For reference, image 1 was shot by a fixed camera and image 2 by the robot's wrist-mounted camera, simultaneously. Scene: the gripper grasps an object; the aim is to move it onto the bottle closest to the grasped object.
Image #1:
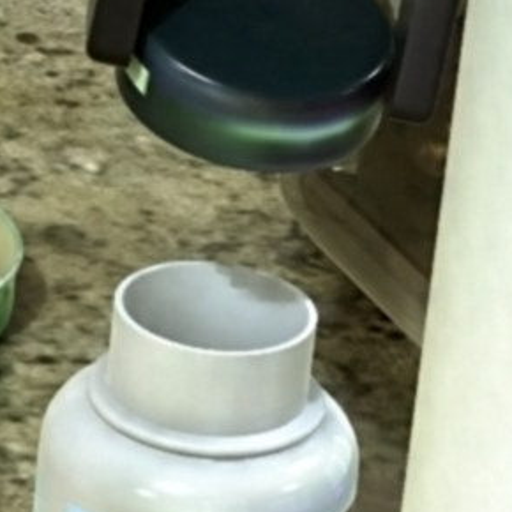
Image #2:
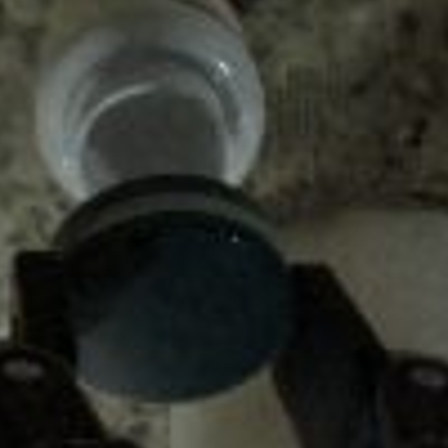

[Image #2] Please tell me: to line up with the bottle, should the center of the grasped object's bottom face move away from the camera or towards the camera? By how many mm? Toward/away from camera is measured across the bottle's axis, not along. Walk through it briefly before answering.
Image #2: leading end at (164, 269), bottle at (153, 161)
Image #1: leading end at (248, 89), bottle at (216, 306)
Let g be the gap along the axis, d the offset away from image #2's camera, and s the offset to the right in image #2
s ≈ 0.4 mm
In image #2 it looks 17.9 mm out along the axis: 0.39 g + 0.92 d = 17.9
In image #1 it looks 32.6 mm out along the axis: 0.89 g - 0.44 d + 0.1 s = 32.6
Solving: g = 38.2 mm, d = 3.3 mm
Answer: 3.3 mm towards
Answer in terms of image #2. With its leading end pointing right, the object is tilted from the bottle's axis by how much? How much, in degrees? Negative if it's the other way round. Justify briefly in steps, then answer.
Leading end at (164, 269)
10 mm back along its center line: (169, 311)
If it were straight, that would be at (166, 300)
The difference has a component of 1.5 px right
At about 6.35 px/mm, that's 1.5 / 6.35 = 0.2 mm
Its tail end leans asin(0.2 / 10) = 1° that way, so its leading end points left
Answer: -1
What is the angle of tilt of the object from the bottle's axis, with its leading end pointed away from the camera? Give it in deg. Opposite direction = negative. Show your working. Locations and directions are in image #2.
Leading end at (164, 269)
10 mm back along its center line: (169, 311)
If it were straight, that would be at (166, 300)
The difference has a component of 12.8 px away from the camera
At about 5.45 px/mm, that's 12.8 / 5.45 = 2.3 mm
Its tail end leans asin(2.3 / 10) = 13° that way, so its leading end points towards the camera
Answer: -13
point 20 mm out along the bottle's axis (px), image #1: (229, 190)
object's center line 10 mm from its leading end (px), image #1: (259, 35)
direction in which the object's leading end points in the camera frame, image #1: [-0.19, 0.72, 0.67]
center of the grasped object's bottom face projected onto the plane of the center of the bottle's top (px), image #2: (157, 175)
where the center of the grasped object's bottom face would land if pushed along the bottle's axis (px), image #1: (222, 316)
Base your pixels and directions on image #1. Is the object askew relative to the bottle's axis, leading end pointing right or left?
left
